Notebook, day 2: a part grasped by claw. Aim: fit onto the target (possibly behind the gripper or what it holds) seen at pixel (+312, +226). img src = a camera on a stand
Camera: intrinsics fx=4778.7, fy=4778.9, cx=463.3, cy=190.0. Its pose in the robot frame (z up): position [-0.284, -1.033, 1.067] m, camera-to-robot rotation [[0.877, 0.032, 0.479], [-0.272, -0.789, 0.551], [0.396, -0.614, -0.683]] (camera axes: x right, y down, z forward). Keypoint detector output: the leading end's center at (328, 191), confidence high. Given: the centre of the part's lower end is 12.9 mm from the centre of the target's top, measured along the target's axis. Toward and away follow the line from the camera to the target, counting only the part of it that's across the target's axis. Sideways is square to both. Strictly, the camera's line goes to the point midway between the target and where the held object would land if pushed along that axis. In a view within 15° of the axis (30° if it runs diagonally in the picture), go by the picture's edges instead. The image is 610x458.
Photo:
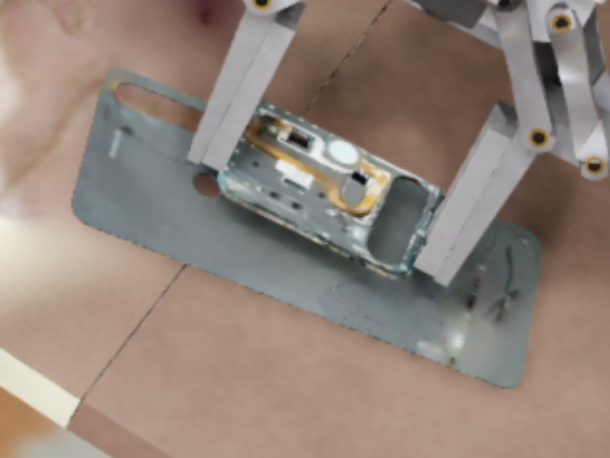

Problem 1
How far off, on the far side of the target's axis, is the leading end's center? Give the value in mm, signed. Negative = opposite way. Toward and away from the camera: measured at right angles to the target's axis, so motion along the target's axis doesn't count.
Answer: +4.2
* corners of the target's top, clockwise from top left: (107, 60), (545, 236), (520, 394), (66, 216)
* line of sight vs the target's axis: 46°
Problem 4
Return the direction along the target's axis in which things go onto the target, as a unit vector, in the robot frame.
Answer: [0.00, 0.00, -1.00]
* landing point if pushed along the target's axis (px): (313, 216)
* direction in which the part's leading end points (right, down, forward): [-0.39, 0.64, 0.67]
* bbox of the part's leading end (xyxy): [210, 97, 443, 287]
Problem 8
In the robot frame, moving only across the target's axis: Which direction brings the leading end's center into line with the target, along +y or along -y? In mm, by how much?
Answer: -y, 4.2 mm
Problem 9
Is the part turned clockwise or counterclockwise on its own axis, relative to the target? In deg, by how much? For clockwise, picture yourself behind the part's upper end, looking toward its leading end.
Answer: clockwise, 8°
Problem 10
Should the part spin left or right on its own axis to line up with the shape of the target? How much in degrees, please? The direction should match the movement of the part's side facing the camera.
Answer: right, 8°
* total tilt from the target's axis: 2°
